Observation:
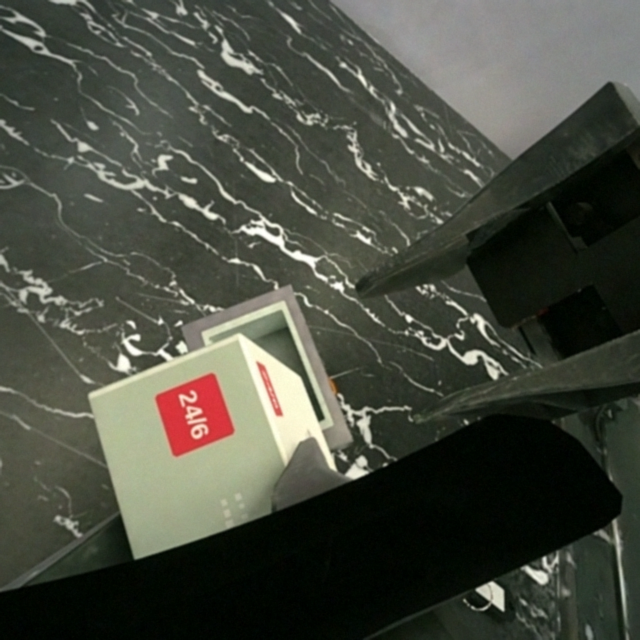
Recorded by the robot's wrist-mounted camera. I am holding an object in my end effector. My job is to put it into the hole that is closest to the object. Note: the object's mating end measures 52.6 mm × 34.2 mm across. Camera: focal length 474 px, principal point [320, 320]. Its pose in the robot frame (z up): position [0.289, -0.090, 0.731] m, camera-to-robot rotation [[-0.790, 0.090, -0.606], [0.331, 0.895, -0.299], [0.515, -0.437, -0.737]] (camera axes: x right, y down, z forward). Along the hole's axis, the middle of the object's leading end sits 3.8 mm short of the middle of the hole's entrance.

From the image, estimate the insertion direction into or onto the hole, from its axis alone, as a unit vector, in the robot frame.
[-0.59, 0.00, -0.80]
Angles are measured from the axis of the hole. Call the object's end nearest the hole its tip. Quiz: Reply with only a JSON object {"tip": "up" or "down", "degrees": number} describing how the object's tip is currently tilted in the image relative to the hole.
{"tip": "up", "degrees": 6}
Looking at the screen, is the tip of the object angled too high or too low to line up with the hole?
Too high
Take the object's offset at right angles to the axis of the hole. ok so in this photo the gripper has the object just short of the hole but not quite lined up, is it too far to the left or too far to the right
too far to the right
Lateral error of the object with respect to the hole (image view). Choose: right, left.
Right
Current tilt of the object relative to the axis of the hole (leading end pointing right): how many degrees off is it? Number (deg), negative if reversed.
1
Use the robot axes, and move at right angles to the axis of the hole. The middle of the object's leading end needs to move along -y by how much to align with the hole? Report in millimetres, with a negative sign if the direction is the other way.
33
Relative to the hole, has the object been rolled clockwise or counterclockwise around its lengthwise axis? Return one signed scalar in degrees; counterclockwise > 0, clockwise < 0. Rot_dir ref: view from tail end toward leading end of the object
0
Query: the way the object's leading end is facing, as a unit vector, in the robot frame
[-0.63, -0.09, -0.77]
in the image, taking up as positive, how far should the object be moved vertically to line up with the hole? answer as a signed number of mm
+31 mm
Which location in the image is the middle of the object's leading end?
[285, 448]
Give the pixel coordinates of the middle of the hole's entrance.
[265, 377]
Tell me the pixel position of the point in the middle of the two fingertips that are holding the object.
[216, 464]
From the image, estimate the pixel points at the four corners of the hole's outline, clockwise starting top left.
[208, 337], [282, 308], [325, 419], [246, 451]
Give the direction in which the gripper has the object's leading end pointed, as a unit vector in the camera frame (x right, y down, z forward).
[0.07, 0.20, 0.98]
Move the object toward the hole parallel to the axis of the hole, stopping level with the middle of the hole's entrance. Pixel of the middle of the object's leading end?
[286, 448]
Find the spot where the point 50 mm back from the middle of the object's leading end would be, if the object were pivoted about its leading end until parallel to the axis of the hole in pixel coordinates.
[265, 442]
